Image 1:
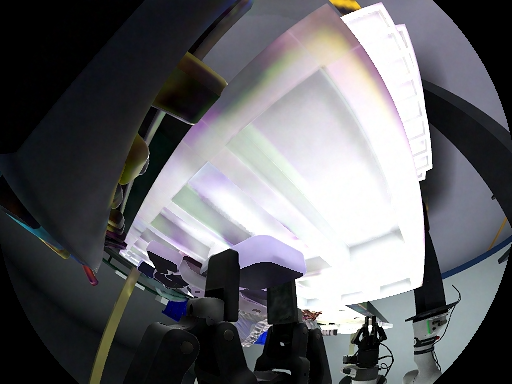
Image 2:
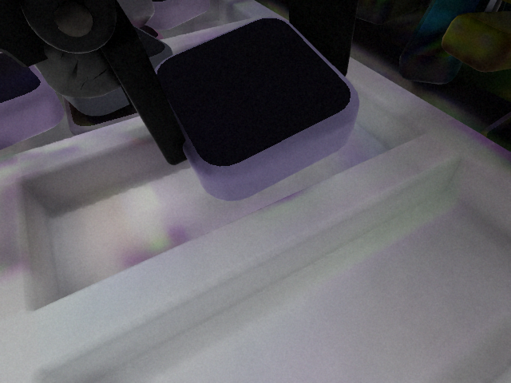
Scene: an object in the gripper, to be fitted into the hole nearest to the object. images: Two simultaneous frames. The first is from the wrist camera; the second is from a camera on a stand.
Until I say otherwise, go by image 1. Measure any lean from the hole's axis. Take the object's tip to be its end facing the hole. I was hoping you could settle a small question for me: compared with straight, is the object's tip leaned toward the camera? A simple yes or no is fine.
No

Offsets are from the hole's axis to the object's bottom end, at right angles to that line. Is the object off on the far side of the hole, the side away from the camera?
No

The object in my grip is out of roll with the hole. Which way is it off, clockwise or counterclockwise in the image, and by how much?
Clockwise, by 2°.

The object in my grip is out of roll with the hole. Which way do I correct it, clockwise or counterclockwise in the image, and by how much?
Counterclockwise, by 2°.

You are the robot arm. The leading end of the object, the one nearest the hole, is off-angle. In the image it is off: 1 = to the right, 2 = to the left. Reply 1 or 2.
2
